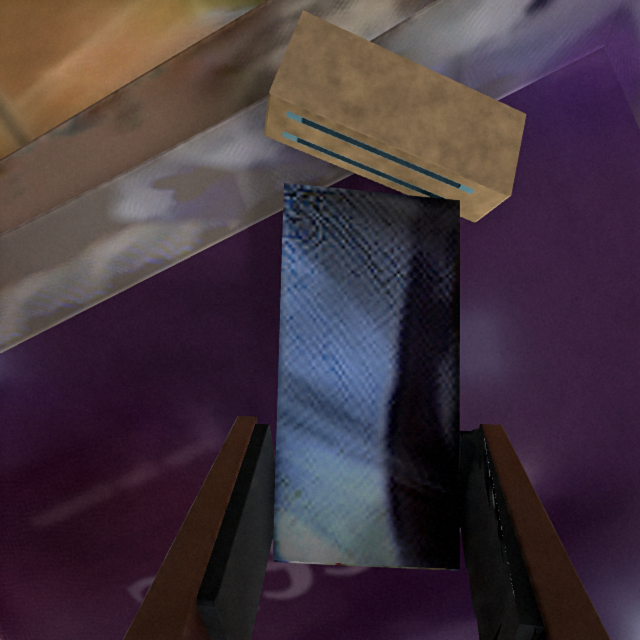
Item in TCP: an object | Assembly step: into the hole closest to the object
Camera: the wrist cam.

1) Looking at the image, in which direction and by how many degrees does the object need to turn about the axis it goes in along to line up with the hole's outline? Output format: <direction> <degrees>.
clockwise 8
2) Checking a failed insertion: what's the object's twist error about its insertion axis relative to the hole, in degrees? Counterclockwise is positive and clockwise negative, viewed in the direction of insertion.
8°
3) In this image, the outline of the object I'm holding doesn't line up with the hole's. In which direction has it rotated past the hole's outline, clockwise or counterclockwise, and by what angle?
Counterclockwise, 8°.
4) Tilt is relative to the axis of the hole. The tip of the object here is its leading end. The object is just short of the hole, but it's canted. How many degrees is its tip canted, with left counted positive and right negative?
+15°
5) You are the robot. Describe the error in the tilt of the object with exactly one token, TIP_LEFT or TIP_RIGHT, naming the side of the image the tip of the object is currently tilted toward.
TIP_LEFT
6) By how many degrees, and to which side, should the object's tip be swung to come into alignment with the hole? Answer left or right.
15 degrees, right
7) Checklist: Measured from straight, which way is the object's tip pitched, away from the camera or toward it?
The tip is pitched 6° toward the camera.
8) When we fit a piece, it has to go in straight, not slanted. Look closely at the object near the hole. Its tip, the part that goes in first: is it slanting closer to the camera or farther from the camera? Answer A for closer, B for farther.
A
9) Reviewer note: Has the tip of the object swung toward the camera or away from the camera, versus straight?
The tip has swung 6° toward the camera.
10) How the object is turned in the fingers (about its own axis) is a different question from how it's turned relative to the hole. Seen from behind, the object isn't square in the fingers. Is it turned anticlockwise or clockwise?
clockwise
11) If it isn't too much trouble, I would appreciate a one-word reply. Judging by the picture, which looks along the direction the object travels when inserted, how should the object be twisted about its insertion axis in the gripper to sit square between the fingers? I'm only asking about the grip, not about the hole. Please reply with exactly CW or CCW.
CCW
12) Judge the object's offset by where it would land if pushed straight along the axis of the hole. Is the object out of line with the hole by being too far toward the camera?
Yes
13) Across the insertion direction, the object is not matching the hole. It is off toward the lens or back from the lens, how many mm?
Toward the lens, 0.6 mm.
